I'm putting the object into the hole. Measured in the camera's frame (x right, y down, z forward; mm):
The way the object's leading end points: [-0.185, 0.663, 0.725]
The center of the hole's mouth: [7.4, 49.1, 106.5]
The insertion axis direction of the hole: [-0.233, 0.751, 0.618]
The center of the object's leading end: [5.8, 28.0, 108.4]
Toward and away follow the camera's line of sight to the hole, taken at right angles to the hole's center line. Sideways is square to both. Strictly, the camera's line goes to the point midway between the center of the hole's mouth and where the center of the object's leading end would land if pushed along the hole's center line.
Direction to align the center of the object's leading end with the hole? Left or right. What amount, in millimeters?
11.1 mm right
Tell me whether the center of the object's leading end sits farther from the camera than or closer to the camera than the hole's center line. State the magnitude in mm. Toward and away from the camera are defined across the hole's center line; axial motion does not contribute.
11.0 mm farther
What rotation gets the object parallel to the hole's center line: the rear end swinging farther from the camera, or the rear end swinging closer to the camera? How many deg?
8° farther
